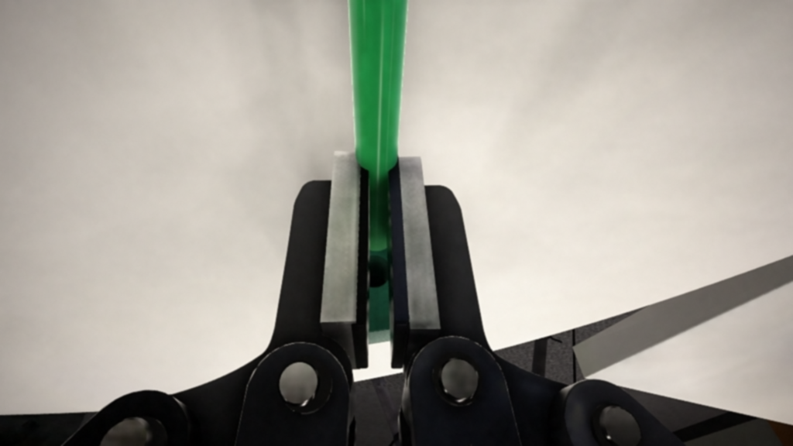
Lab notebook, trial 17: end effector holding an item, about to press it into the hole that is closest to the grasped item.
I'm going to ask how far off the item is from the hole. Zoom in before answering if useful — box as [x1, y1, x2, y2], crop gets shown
[290, 130, 460, 300]
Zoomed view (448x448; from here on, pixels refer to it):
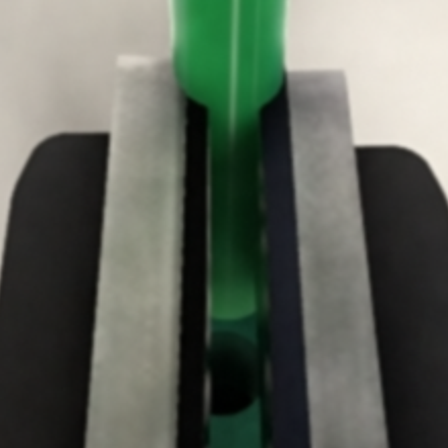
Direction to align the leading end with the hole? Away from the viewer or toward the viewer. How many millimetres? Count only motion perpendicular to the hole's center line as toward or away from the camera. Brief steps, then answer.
Leading end at (227, 284), hole at (220, 372)
Gap along the axis ≈ 22.9 mm
Pushed straight in, it lands at (225, 351)
Its miss has a component of 21.0 px away from the viewer
Scale that way ≈ 8.56 px/mm
Offset = 21.0 / 8.56 = 2.5 mm
Answer: Toward, 2.5 mm
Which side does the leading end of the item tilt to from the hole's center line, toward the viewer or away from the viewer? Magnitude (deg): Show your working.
Leading end at (227, 284)
30 mm back along its center line: (235, 34)
If it were straight, that would be at (231, 131)
The difference has a component of 105.9 px away from the viewer
At about 12.83 px/mm, that's 105.9 / 12.83 = 8.3 mm
Its back end leans asin(8.3 / 30) = 16° that way, so its leading end points toward the viewer
Answer: Toward, 16 deg
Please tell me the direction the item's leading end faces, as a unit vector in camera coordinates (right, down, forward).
[-0.06, 0.61, 0.79]
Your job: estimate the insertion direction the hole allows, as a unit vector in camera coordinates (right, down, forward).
[-0.06, 0.37, 0.93]
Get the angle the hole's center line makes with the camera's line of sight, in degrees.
15 deg
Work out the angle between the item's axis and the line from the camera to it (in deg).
36 deg
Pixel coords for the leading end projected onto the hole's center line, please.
(221, 309)
